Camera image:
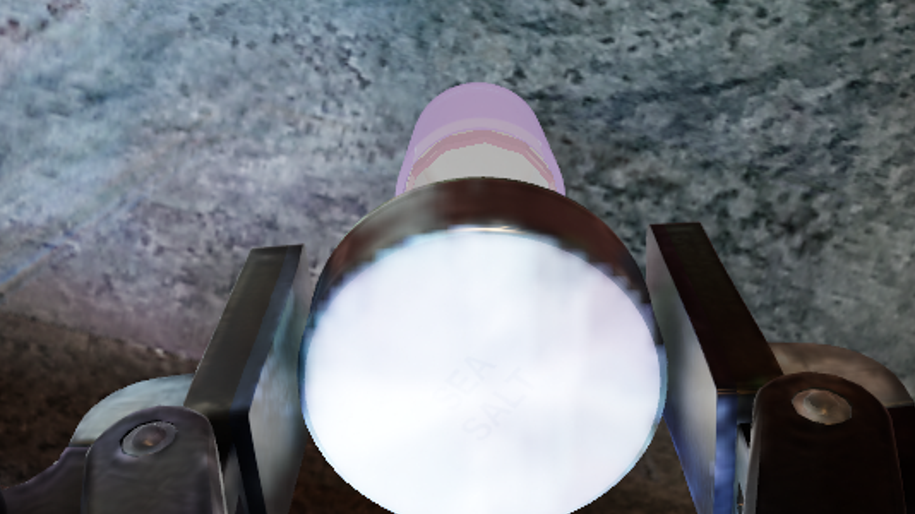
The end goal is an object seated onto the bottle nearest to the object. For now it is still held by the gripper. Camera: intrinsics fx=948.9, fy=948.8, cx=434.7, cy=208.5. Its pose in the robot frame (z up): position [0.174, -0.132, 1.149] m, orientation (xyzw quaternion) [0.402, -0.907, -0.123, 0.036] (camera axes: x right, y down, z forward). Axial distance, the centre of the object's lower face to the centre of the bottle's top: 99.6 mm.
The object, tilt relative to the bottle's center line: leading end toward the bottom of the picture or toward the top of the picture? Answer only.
up
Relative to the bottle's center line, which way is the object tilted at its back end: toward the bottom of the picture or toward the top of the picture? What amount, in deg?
down, 10°
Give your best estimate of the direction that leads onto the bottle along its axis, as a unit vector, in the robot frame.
[0.00, 0.00, -1.00]
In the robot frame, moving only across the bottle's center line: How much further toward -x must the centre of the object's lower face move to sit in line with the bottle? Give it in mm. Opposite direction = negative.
9
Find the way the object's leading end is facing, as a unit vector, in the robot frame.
[0.13, -0.12, -0.98]
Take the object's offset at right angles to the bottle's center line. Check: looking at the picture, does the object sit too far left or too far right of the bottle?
Too far left
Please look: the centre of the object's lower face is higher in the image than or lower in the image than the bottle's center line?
higher
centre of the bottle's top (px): [480, 217]
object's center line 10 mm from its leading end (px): [480, 374]
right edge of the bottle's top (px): [562, 218]
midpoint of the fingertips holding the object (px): [477, 288]
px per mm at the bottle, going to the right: 4.2
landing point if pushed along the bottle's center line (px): [475, 170]
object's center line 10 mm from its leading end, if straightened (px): [480, 361]
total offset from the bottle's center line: 11 mm
